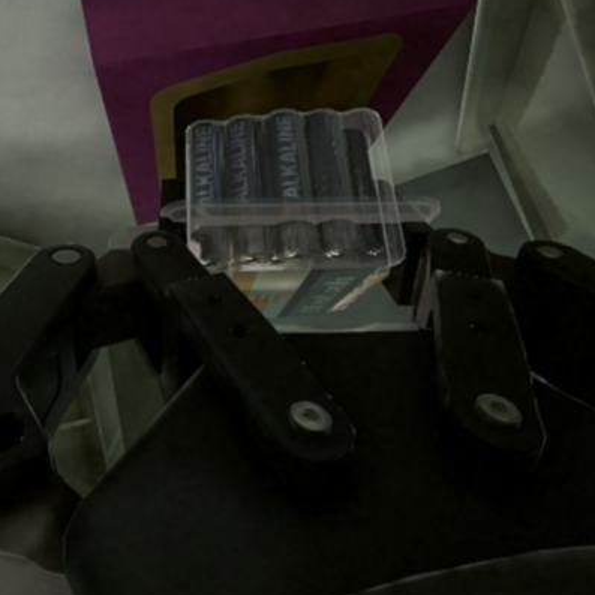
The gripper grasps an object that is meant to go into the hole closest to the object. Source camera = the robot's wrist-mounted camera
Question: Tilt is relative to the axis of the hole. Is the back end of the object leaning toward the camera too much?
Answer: Yes

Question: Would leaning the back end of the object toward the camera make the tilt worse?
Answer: Yes

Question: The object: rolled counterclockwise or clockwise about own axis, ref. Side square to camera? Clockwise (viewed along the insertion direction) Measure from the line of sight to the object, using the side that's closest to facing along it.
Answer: Clockwise

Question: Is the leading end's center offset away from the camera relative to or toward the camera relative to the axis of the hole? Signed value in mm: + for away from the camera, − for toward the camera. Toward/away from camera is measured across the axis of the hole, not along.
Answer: -1

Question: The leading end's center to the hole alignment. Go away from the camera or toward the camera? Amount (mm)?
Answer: Away, 1 mm

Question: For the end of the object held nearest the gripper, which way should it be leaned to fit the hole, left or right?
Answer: right

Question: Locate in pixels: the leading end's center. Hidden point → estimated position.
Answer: (270, 162)

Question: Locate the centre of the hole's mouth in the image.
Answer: (261, 130)

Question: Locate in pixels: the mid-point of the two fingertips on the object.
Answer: (269, 204)

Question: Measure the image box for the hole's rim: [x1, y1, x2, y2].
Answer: [173, 56, 371, 185]

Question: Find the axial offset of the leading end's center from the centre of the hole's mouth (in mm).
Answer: 12 mm

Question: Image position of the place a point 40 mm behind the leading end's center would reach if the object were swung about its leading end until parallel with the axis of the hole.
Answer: (306, 280)

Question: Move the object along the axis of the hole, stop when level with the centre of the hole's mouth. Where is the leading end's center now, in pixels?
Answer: (260, 129)

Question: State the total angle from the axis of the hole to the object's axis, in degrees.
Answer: 12 degrees
